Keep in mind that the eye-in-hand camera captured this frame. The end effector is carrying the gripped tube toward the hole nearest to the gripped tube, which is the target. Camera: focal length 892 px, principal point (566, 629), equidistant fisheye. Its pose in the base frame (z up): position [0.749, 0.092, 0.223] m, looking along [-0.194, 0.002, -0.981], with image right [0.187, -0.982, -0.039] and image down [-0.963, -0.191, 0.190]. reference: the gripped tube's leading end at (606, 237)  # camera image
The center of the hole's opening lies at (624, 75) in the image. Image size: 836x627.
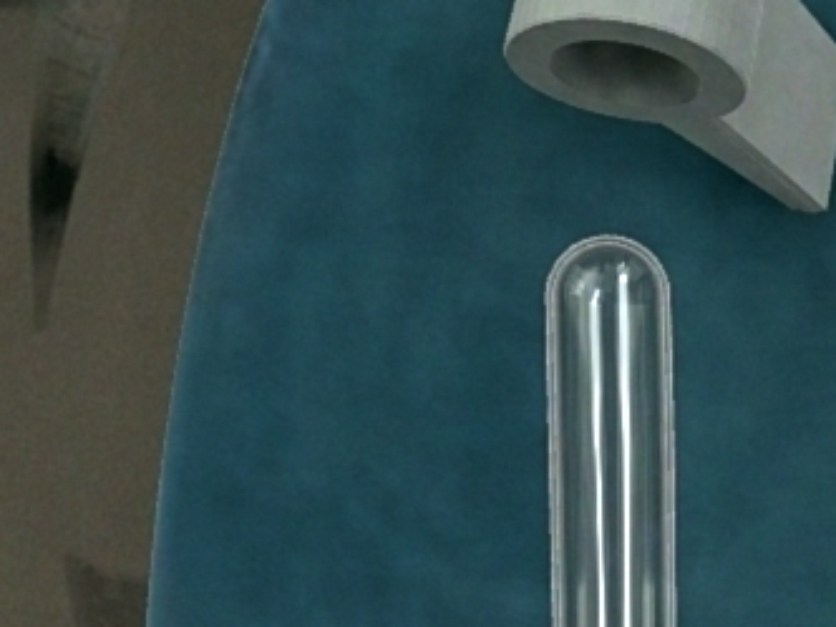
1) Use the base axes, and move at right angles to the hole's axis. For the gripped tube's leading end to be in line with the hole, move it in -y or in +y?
+y
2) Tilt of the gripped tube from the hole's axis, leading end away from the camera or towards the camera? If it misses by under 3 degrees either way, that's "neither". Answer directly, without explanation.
neither
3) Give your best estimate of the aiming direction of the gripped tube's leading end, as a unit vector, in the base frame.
[0.98, 0.21, -0.02]
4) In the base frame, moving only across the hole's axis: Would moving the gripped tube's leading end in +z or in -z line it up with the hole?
+z
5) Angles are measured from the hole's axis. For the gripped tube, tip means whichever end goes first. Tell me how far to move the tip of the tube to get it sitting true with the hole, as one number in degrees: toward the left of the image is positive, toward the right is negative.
-12.0°
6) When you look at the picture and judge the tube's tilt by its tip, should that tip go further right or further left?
The tip should go further right.
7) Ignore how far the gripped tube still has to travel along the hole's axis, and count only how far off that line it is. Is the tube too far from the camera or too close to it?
Too far from the camera, by 7.4 mm.
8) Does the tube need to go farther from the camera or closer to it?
Closer to the camera, by 7.4 mm.
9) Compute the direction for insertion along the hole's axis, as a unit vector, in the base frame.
[1.00, 0.00, 0.00]
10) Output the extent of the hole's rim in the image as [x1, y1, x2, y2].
[548, 40, 701, 107]
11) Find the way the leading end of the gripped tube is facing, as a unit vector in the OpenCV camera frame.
[-0.02, -0.99, -0.17]
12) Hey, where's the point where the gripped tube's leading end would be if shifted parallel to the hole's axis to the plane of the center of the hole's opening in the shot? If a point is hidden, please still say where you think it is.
(634, 95)
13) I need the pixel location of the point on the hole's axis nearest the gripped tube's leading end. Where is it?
(594, 223)
